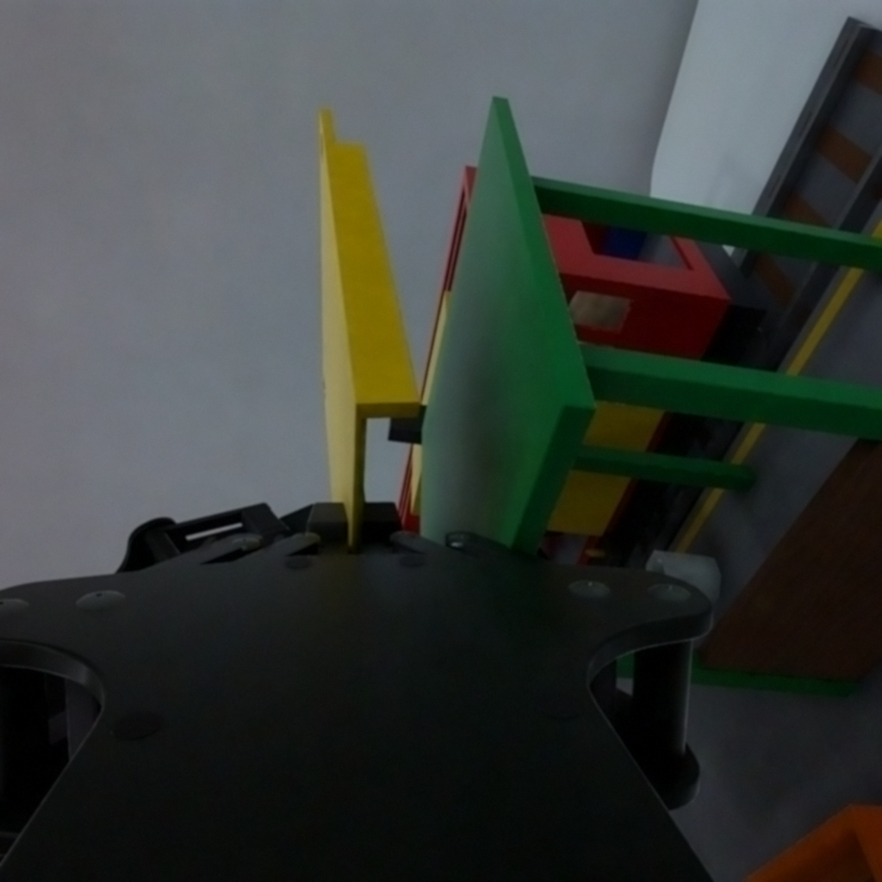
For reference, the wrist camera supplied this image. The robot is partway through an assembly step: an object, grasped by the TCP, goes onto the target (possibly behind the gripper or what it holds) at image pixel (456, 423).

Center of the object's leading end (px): [375, 415]
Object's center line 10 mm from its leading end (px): [335, 416]
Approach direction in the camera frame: [0.98, 0.13, 0.12]
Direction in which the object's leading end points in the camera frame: [0.98, -0.04, 0.19]
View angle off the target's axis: 82°
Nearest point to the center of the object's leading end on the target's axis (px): [373, 412]
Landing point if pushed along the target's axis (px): [468, 427]
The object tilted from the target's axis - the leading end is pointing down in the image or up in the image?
Up
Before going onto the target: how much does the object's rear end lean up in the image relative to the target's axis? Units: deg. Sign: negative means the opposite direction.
-9
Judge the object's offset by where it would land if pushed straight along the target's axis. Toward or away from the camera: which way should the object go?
Away from the camera
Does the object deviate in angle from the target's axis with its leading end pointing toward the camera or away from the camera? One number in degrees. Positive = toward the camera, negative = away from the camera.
-4
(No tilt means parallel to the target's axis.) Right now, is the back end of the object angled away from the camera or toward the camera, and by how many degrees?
Toward the camera, 4 degrees
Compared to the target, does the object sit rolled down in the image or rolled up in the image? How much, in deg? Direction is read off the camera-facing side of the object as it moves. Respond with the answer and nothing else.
2° down
